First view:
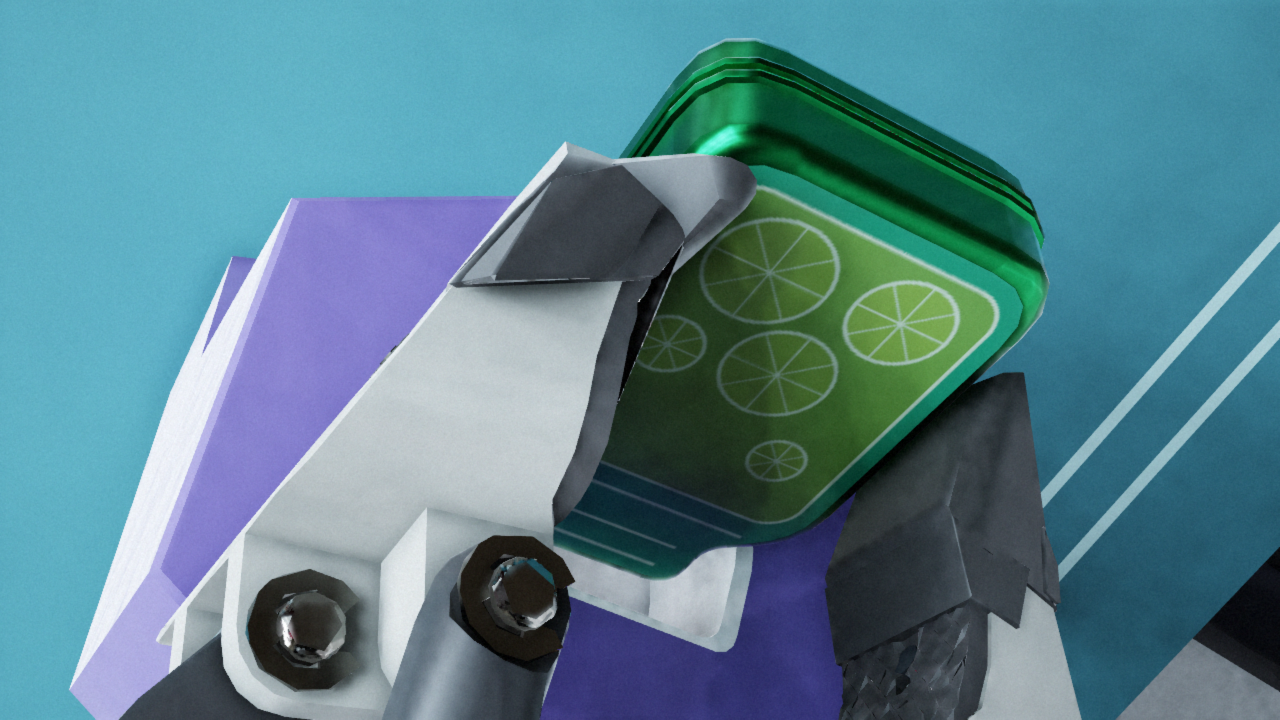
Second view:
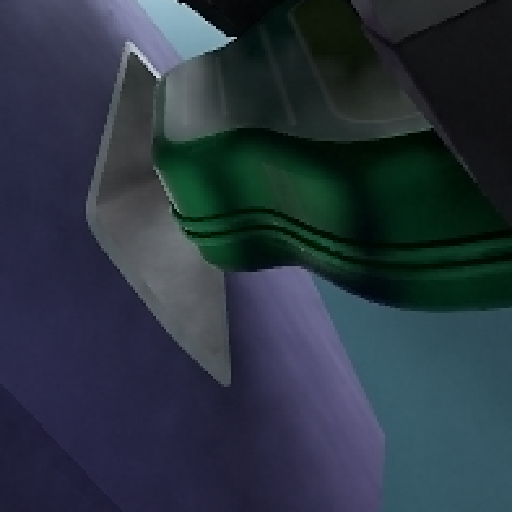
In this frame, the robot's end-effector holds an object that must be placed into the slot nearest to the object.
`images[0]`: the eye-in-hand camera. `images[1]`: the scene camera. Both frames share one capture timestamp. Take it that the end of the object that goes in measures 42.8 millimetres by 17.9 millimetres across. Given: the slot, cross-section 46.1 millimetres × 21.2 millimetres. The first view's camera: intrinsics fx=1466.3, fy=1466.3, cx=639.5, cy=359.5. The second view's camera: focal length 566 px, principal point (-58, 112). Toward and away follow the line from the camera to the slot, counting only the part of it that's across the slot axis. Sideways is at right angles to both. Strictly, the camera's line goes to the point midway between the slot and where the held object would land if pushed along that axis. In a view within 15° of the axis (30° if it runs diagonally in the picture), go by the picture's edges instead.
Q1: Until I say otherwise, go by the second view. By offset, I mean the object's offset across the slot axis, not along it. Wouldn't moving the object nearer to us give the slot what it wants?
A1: No

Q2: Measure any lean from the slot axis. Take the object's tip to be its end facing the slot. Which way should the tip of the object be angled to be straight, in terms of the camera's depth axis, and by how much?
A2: Away from the camera, 6°

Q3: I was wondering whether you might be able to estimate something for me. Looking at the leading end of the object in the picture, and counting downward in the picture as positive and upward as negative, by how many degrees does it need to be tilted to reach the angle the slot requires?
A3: +11°
